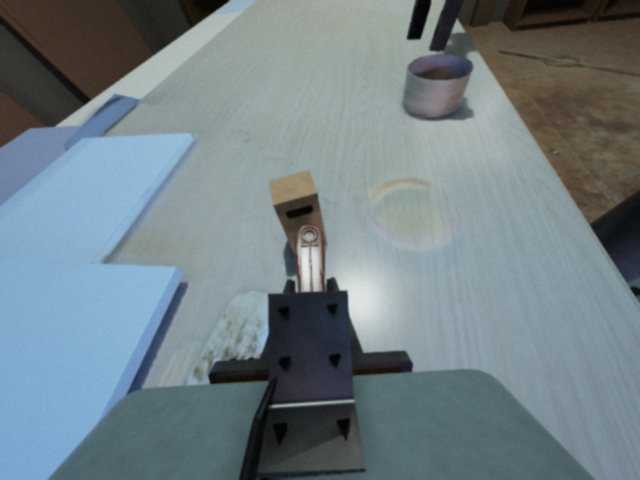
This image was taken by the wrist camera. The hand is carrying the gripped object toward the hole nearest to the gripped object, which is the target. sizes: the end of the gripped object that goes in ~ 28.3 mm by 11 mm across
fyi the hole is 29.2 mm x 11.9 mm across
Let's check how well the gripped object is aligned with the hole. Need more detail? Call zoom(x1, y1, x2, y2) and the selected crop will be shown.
zoom(260, 180, 380, 300)
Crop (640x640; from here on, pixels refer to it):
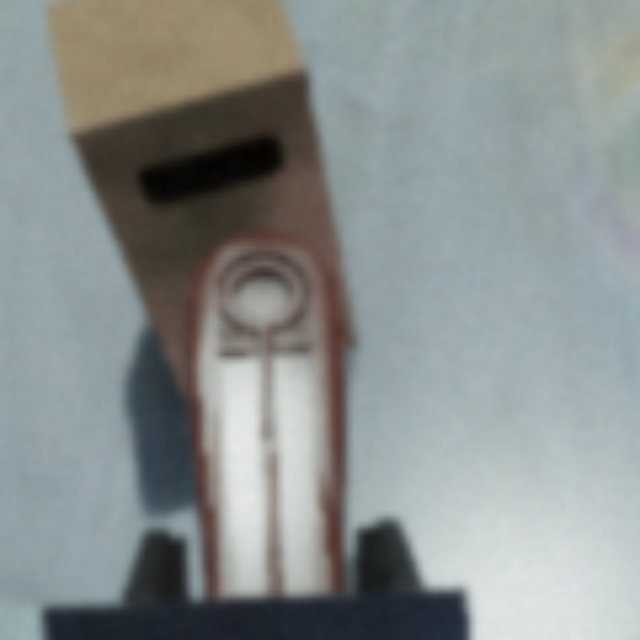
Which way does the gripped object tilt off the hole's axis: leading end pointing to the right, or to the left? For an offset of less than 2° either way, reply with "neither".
right
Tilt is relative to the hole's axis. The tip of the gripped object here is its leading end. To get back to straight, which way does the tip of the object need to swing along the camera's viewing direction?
Away from the camera
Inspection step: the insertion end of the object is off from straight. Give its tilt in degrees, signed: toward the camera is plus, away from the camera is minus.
4.5°
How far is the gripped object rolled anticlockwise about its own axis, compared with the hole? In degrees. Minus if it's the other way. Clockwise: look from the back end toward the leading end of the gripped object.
-7.5
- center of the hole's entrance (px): (212, 171)
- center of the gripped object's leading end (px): (260, 242)
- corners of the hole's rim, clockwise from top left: (134, 171), (277, 131), (286, 171), (149, 209)
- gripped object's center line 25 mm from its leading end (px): (265, 356)
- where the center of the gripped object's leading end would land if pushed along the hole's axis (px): (238, 165)
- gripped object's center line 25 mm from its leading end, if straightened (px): (290, 346)
